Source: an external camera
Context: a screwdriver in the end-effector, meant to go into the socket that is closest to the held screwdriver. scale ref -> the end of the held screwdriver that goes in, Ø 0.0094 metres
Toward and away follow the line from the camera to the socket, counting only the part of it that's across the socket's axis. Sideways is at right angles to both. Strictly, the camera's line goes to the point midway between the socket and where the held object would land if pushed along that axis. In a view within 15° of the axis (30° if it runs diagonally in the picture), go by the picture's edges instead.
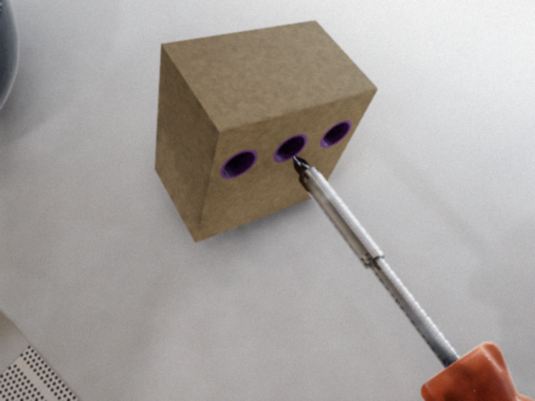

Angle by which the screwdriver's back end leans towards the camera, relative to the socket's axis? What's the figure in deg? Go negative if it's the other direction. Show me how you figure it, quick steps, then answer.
If it were straight, the screwdriver would be seen about 63° from end-on
It's seen about 61° from end-on
Its back end leans 63 - 61 = 2° closer to the camera, so its leading end points farther from the camera
Answer: 2
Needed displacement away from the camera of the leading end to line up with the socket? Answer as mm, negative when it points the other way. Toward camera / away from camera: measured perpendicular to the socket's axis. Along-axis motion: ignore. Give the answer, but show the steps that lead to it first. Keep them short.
Leading end at [293, 156], socket at [290, 148]
Gap along the axis ≈ 2.8 mm
Pushed straight in, it lands at [290, 151]
Its miss has a component of 2.4 px farther from the camera
Scale that way ≈ 1.04 px/mm
Offset = 2.4 / 1.04 = 2.3 mm
Answer: -2.3
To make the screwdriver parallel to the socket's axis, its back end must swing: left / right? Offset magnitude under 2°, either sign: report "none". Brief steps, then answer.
Leading end at [293, 156]
50 mm back along its center line: [361, 244]
If it were straight, that would be at [360, 247]
The difference has a component of 2.9 px right
At about 2.55 px/mm, that's 2.9 / 2.55 = 1.1 mm
Its back end leans asin(1.1 / 50) = 1° that way, so its leading end points left
Answer: none
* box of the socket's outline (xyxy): [276, 136, 304, 160]
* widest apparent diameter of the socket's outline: 34 px
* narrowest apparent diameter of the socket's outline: 16 px
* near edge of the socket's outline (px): [285, 142]
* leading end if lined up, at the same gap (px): [293, 153]
